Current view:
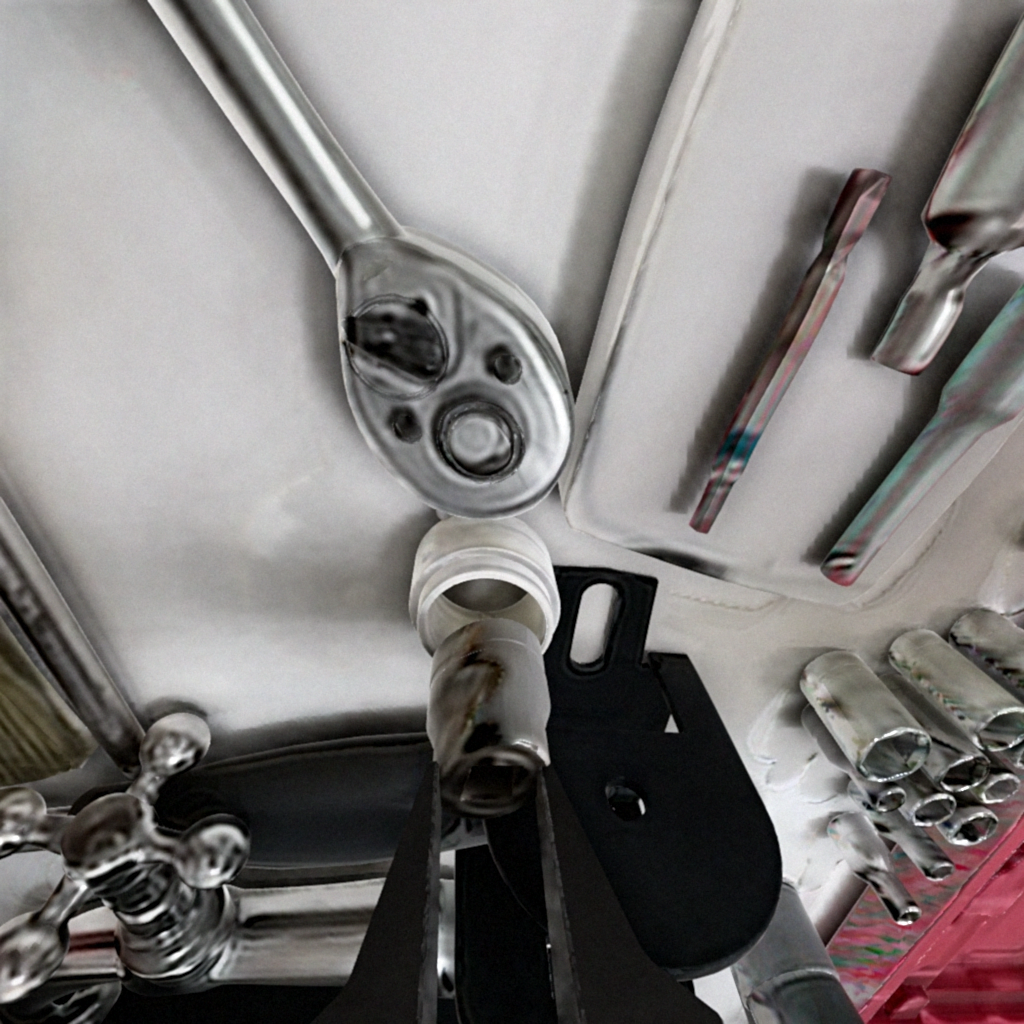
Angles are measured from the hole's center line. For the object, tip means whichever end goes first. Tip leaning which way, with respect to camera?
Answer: Toward the camera.
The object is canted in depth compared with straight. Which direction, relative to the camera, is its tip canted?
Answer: Toward the camera
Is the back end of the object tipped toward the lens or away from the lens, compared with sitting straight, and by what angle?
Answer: Away from the lens, 4°
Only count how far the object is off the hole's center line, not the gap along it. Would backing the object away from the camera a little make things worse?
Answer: Yes
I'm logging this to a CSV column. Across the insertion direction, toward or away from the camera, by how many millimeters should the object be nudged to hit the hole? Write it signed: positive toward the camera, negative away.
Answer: 4.6
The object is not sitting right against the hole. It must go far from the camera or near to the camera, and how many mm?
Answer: Near to the camera, by 4.6 mm.
